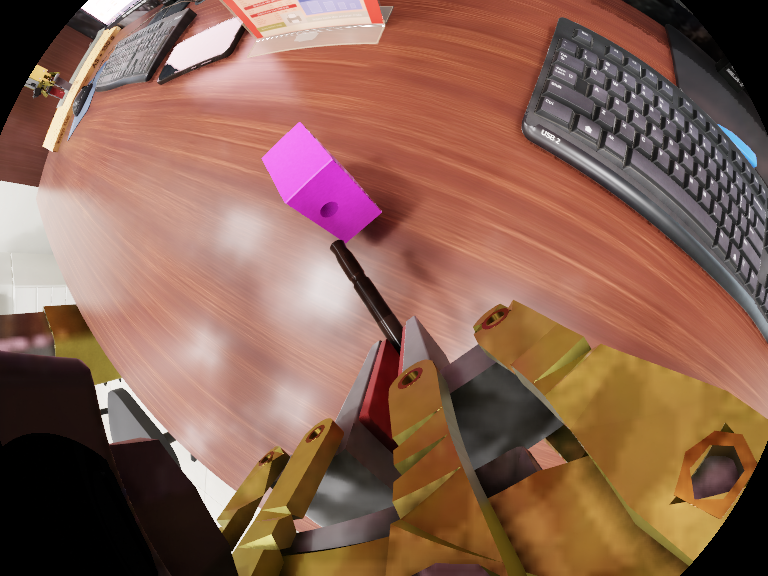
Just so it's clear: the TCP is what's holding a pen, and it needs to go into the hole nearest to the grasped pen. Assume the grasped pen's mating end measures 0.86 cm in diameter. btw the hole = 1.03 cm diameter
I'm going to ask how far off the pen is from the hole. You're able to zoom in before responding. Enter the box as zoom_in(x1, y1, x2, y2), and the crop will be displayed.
zoom_in(270, 190, 380, 300)
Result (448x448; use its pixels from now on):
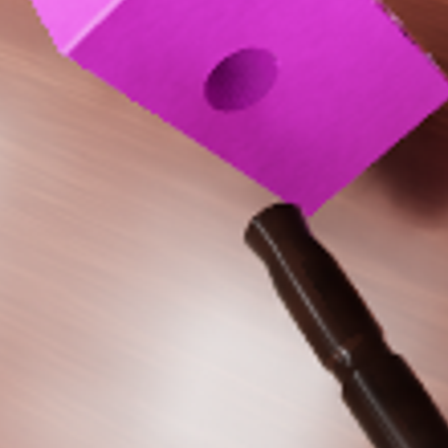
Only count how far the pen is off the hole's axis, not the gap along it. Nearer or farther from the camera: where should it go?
nearer
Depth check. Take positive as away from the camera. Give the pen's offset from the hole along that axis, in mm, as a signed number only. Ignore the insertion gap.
+5
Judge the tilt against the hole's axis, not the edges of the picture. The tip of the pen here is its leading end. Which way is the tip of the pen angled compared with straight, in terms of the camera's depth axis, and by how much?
Toward the camera, 7°
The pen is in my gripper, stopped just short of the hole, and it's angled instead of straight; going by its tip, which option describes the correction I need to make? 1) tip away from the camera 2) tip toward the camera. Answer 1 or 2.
1
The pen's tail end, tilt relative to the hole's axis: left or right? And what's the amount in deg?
0°
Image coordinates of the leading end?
[269, 220]
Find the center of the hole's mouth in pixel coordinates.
[242, 80]
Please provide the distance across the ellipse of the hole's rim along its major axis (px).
83 px
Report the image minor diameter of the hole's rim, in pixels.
54 px
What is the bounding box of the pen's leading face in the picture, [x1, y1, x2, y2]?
[239, 197, 298, 243]
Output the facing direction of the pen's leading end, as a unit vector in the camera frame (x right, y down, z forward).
[-0.55, -0.79, 0.27]
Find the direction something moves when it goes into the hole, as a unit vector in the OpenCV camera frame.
[-0.52, -0.76, 0.39]
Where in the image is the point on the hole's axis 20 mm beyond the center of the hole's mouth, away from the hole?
[314, 186]
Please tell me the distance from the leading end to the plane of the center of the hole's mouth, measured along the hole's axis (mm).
17 mm
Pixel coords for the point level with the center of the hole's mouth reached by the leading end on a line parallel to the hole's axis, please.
[213, 133]
